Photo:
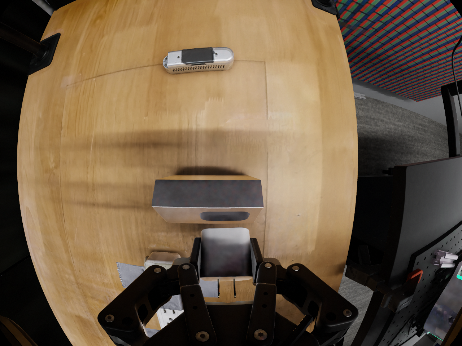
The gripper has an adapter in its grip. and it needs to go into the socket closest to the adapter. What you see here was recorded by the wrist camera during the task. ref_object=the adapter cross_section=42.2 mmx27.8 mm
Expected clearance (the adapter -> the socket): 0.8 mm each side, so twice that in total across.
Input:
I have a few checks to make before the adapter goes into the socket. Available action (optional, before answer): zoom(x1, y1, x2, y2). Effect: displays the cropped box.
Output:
zoom(160, 180, 280, 300)
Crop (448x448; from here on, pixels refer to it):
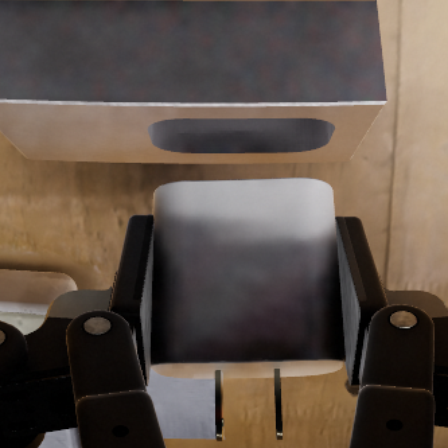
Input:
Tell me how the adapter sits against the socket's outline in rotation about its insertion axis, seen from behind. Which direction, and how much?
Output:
Counterclockwise, 3 degrees
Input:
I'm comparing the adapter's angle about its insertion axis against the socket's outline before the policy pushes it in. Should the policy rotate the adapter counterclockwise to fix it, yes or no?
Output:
No.
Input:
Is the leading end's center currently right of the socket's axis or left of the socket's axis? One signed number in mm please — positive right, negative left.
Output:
0.4
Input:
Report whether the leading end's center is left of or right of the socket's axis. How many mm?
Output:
Right, 0.4 mm
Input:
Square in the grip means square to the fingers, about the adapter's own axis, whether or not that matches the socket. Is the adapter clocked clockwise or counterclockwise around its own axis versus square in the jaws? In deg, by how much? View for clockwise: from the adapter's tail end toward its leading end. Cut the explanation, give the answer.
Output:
Counterclockwise, 4 degrees
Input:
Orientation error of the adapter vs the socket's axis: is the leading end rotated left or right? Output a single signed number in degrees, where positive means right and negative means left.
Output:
0
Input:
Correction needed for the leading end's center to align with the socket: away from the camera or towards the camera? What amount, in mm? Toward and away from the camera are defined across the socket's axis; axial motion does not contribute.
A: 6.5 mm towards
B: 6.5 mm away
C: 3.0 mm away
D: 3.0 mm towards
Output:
A
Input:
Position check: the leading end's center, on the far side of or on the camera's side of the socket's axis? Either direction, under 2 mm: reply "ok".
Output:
Far side
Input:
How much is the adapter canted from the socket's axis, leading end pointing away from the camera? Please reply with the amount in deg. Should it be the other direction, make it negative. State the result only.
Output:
10
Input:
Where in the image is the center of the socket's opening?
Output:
(241, 137)
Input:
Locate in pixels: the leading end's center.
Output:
(243, 200)
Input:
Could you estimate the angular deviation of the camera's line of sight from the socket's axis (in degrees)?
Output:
74 degrees
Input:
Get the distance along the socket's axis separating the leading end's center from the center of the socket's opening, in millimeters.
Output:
14.2 mm
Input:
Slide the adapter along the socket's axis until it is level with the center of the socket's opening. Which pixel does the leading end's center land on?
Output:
(242, 144)
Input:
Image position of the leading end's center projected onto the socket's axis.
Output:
(241, 194)
